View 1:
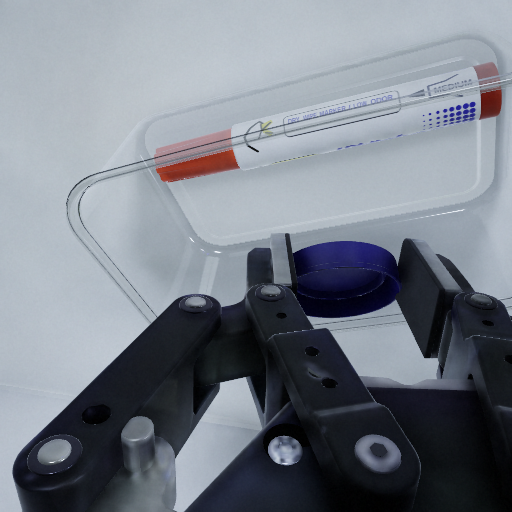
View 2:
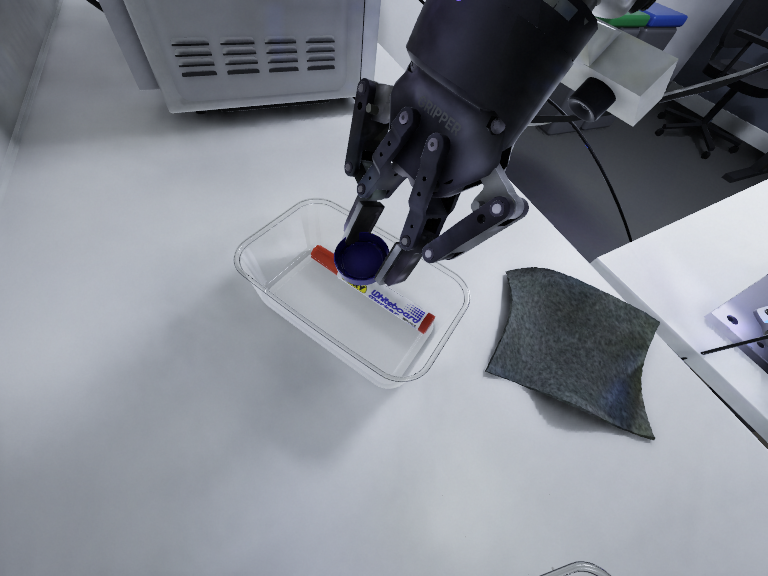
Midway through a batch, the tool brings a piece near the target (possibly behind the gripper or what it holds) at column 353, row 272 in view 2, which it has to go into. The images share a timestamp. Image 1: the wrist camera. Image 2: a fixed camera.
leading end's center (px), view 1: (336, 270)
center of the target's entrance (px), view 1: (323, 252)
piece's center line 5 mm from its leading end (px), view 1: (337, 283)
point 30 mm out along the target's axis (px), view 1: (326, 318)
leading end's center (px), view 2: (362, 261)
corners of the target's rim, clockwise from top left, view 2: (222, 257), (315, 192), (477, 286), (409, 391)
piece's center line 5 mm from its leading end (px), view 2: (362, 258)
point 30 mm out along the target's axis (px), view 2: (354, 247)
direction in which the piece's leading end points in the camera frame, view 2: [0.02, 0.42, 0.91]
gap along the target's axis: 13.5 mm
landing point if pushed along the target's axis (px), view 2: (361, 272)
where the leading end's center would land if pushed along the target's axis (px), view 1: (334, 242)
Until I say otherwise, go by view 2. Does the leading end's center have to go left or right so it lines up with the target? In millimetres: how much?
left, 6.7 mm
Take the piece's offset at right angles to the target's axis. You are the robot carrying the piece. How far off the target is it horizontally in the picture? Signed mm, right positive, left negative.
+6.7 mm
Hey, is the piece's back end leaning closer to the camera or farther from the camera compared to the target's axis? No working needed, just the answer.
closer
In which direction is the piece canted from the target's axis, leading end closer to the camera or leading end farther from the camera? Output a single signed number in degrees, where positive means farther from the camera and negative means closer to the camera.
+10
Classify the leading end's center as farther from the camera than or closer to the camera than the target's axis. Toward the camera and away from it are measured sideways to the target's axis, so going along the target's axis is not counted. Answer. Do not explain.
farther
